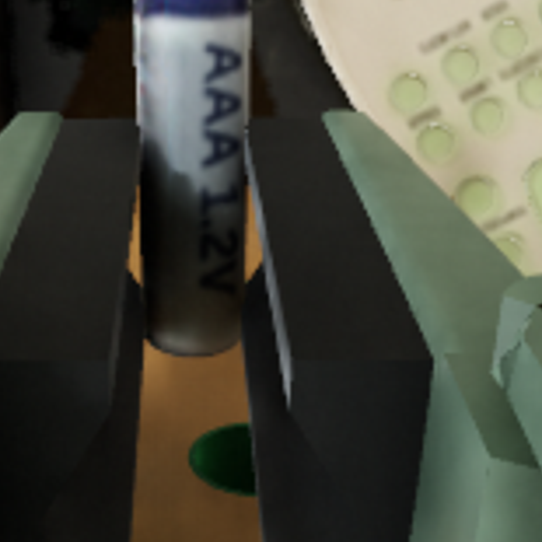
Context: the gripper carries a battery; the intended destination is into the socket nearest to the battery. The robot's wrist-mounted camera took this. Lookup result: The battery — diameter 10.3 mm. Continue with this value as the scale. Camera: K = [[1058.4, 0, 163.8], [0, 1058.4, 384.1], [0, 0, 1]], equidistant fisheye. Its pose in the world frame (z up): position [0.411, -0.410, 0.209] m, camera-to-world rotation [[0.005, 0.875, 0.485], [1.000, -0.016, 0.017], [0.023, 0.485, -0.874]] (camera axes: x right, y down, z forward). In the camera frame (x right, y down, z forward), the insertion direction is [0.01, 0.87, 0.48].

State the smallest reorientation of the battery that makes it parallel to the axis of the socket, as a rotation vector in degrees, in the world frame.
[0, 0, 0]
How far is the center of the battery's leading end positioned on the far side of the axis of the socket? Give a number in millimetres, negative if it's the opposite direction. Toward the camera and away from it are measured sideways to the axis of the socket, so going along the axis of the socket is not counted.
2.1
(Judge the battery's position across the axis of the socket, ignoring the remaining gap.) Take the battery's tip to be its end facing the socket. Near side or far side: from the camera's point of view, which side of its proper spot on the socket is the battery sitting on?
Far side
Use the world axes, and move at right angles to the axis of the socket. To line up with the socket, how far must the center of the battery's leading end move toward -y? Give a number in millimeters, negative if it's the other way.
-6.7
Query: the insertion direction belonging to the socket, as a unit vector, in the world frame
[1.00, 0.00, 0.00]
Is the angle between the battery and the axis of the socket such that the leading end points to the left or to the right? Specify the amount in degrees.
0°
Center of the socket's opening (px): (257, 457)
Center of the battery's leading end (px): (193, 339)
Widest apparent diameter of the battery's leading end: 102 px
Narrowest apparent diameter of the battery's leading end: 46 px
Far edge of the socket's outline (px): (256, 425)
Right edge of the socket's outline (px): (319, 459)
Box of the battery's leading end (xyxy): [142, 317, 244, 363]
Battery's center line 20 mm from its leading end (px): (193, 147)
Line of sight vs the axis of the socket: 57°
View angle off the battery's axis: 63°
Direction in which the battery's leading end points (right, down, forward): [0.01, 0.87, 0.49]
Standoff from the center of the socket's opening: 12.6 mm
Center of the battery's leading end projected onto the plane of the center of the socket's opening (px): (192, 445)
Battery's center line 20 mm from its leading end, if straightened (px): (194, 147)
